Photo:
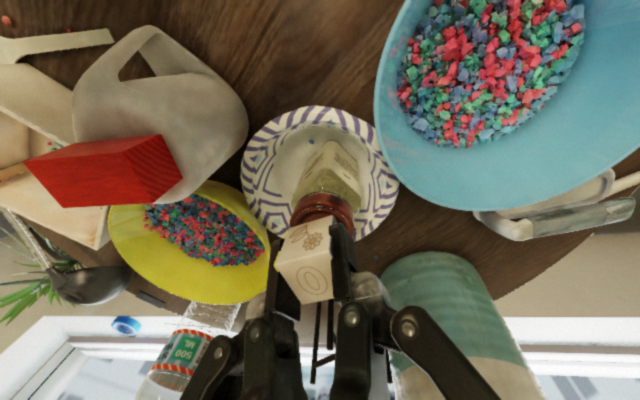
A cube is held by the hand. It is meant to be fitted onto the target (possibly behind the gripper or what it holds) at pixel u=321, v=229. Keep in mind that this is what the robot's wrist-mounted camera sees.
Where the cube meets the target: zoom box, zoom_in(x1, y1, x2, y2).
zoom_in(220, 170, 390, 340)
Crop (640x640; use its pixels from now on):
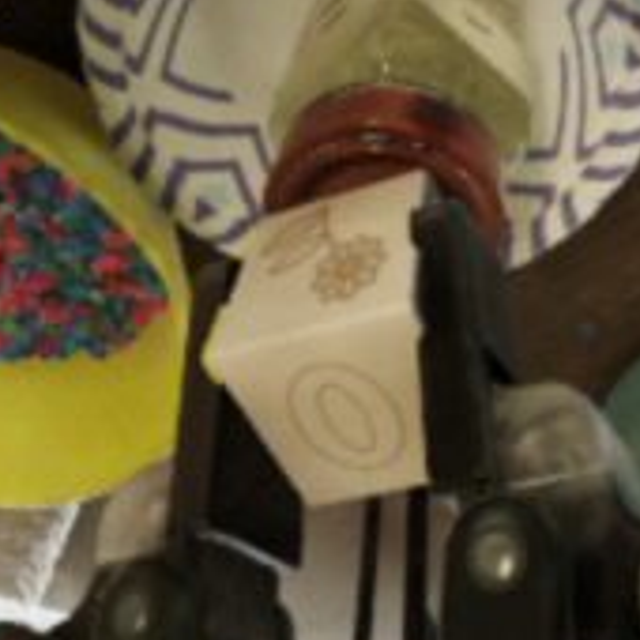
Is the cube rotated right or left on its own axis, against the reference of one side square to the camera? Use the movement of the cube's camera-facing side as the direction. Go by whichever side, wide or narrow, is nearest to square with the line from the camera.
Left
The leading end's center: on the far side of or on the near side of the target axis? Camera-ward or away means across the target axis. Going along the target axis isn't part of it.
Near side
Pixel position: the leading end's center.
[376, 267]
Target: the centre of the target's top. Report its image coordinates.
[381, 224]
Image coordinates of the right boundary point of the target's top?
[503, 242]
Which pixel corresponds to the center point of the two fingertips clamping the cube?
[350, 262]
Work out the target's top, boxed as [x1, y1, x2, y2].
[260, 123, 503, 310]
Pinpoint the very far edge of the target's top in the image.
[369, 311]
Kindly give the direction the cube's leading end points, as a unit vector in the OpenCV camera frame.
[0.11, -0.49, 0.87]
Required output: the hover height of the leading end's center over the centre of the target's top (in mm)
18
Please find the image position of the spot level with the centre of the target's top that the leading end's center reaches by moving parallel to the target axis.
[386, 196]
